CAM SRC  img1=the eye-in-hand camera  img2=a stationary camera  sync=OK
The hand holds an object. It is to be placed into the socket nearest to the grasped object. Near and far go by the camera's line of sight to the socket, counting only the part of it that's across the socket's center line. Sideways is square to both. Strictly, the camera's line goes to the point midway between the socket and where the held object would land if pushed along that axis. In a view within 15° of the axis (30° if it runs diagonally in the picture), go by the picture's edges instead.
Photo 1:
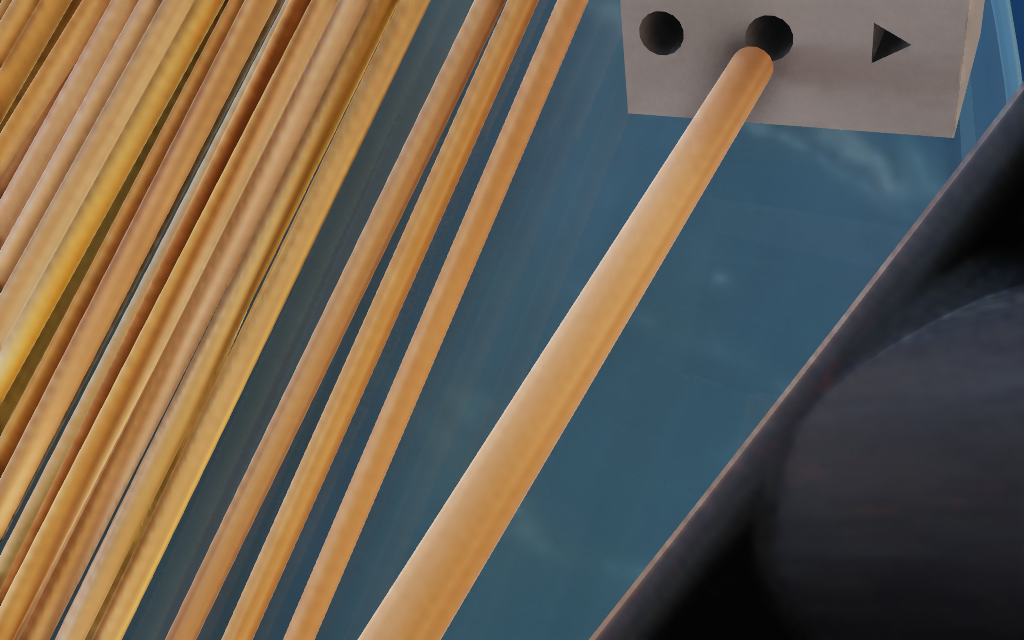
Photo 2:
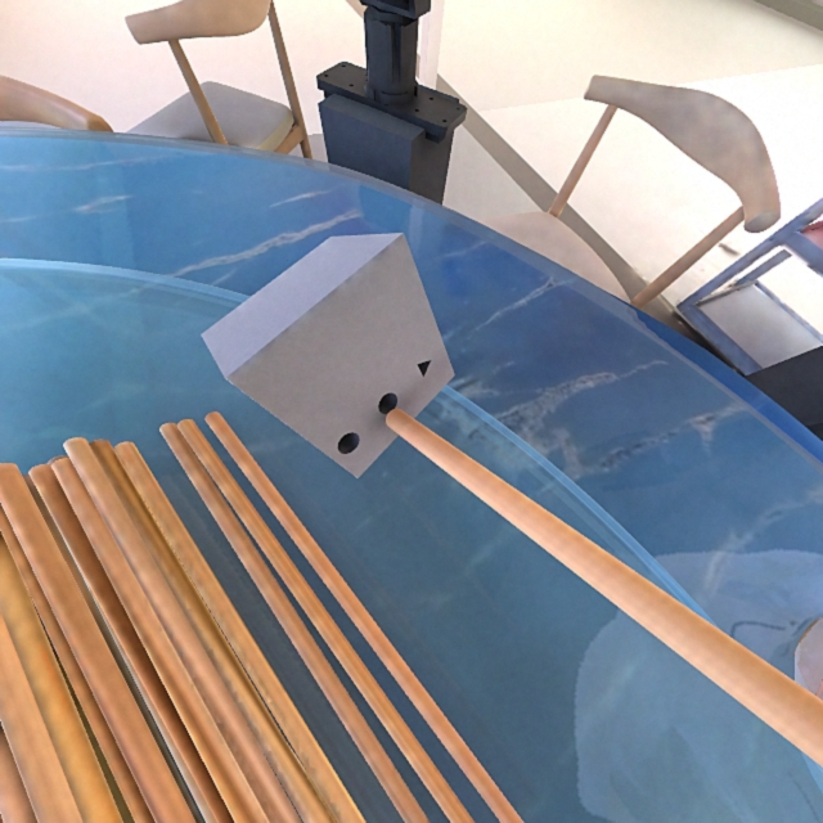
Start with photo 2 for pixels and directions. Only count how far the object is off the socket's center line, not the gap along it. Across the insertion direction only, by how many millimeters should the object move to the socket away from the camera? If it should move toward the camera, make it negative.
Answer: -3.1 mm
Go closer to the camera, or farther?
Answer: Closer.
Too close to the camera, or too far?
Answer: Too far.
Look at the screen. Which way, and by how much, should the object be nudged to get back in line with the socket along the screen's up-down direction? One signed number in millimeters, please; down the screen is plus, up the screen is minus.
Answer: -2.8 mm
